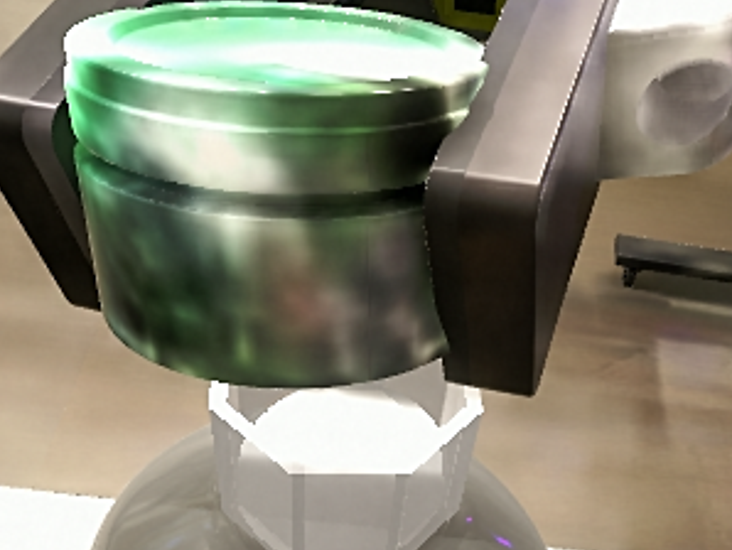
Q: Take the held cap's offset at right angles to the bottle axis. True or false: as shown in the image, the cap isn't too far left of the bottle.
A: False
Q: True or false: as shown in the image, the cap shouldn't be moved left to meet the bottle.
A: True
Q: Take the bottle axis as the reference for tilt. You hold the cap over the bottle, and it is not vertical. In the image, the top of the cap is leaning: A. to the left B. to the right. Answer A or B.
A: A
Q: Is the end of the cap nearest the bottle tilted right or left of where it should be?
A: right
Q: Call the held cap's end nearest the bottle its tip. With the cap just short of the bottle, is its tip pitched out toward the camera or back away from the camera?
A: Out toward the camera
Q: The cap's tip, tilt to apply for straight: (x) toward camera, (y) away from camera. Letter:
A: y
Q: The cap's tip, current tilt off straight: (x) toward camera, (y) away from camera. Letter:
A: x
